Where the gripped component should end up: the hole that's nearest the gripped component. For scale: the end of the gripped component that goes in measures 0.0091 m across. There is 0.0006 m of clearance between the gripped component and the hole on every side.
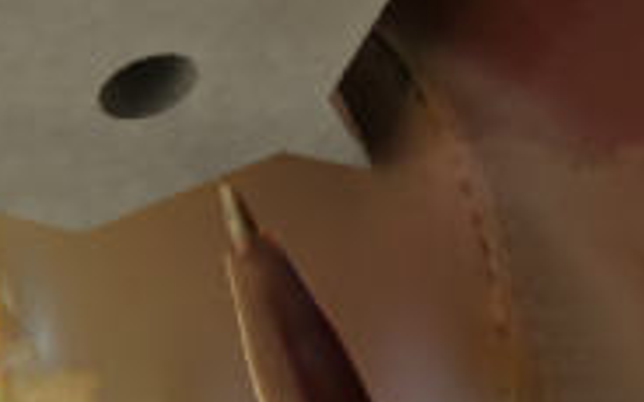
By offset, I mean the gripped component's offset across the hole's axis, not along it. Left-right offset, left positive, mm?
-3 mm
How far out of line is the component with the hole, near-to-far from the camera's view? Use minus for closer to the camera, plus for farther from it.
+8 mm
